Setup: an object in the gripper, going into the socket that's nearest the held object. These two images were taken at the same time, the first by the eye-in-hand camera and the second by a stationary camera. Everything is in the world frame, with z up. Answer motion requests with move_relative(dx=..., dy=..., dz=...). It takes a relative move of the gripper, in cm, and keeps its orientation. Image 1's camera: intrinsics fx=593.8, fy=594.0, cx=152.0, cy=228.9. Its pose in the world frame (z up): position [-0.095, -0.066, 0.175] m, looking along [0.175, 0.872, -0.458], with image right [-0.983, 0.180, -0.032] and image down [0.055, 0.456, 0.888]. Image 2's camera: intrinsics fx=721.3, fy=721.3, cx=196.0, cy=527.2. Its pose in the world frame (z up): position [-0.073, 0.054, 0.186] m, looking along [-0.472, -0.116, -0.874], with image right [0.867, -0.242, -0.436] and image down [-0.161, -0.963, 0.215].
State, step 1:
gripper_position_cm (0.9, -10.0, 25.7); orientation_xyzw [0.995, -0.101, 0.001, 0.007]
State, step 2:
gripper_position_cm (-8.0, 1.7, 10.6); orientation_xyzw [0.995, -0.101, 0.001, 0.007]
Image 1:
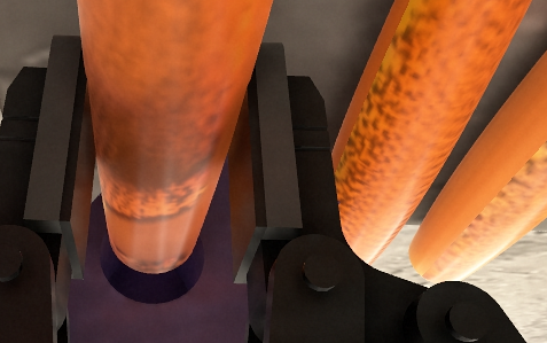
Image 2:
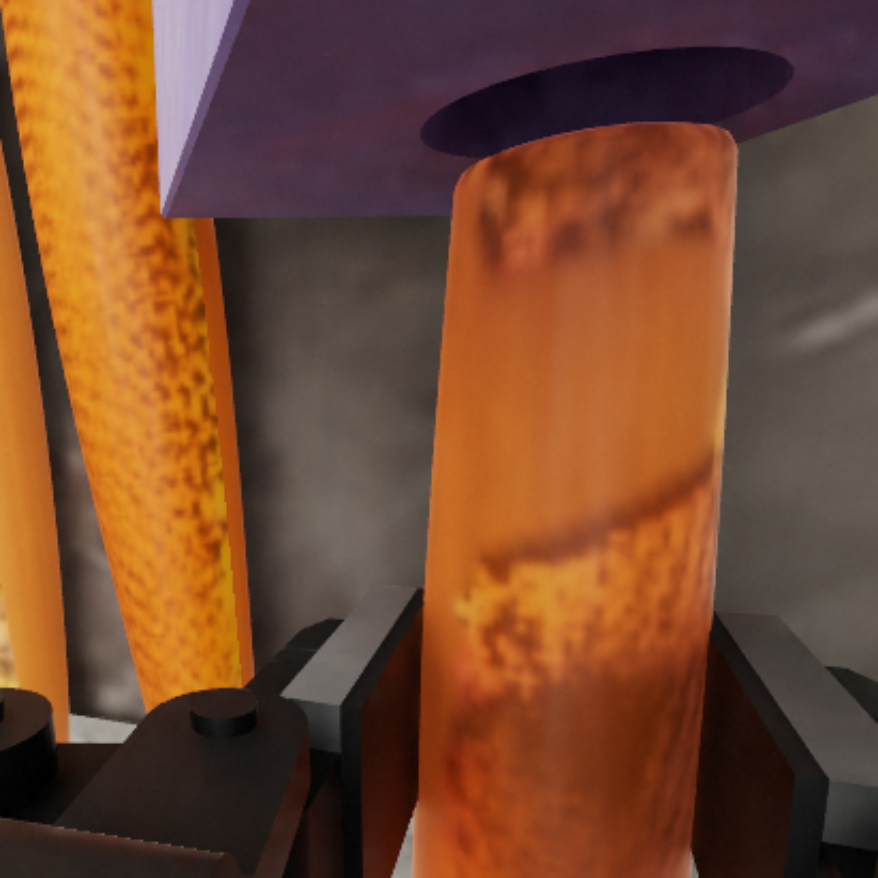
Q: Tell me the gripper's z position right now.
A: 10.6 cm

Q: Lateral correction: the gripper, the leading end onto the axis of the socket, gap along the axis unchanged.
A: move_relative(dx=0.0, dy=0.0, dz=0.4)

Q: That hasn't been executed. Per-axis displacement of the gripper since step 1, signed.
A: (-8.9, 11.7, -15.1)
